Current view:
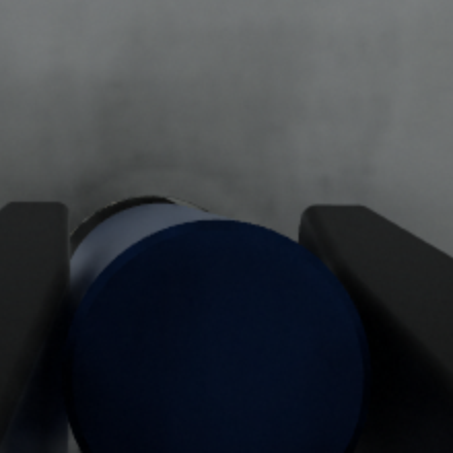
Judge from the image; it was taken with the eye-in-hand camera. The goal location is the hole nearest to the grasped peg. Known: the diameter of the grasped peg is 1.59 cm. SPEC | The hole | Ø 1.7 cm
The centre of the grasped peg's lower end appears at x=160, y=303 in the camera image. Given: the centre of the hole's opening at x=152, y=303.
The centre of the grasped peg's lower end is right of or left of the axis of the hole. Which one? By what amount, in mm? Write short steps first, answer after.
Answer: Leading end at x=160, y=303, hole at x=152, y=303
Gap along the axis ≈ 2.0 mm
Pushed straight in, it lands at x=155, y=300
Its miss has a component of 3.4 px right
Scale that way ≈ 12.15 px/mm
Offset = 3.4 / 12.15 = 0.3 mm
Final answer: right, 0.3 mm
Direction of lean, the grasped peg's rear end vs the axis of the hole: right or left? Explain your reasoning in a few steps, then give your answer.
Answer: Leading end at x=160, y=303
30 mm back along its center line: x=189, y=340
If it were straight, that would be at x=248, y=358
The difference has a component of 57.9 px left
At about 15.71 px/mm, that's 57.9 / 15.71 = 3.7 mm
Its rear end leans asin(3.7 / 30) = 7° that way, so its leading end points right
Final answer: left
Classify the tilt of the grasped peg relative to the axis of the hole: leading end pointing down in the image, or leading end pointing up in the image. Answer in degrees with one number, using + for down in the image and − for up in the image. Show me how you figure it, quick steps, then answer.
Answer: Leading end at x=160, y=303
30 mm back along its center line: x=189, y=340
If it were straight, that would be at x=248, y=358
The difference has a component of 18.7 px up in the image
At about 16.22 px/mm, that's 18.7 / 16.22 = 1.2 mm
Its rear end leans asin(1.2 / 30) = 2° that way, so its leading end points down in the image
Final answer: 2
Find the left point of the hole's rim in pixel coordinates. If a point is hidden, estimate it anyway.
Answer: x=45, y=305
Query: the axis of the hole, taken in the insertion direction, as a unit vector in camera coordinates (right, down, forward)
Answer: [-0.15, 0.06, 0.99]
